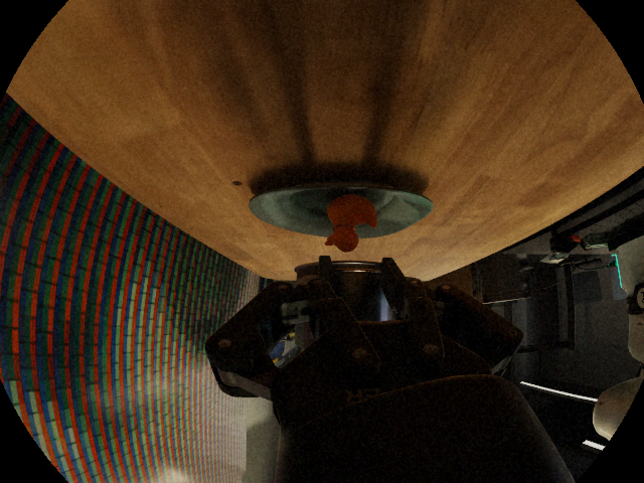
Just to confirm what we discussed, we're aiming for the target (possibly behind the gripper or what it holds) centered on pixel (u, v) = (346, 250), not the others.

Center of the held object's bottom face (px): [346, 270]
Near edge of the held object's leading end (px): [346, 259]
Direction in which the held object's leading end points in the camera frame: [0.02, -0.96, 0.28]
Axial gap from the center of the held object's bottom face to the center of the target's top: 18.5 mm
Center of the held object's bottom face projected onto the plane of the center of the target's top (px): [346, 251]

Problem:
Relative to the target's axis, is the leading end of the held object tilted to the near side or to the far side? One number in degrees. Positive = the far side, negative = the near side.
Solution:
-1

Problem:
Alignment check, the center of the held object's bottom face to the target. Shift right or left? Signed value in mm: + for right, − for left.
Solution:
0.0

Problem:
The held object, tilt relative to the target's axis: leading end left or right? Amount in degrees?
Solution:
0 deg

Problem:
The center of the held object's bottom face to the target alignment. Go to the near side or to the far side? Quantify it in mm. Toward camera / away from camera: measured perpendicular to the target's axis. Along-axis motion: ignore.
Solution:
Can't tell exactly from this view: somewhere between 11.0 mm to the near side and 4.0 mm to the far side. A closer look or another angle would help.
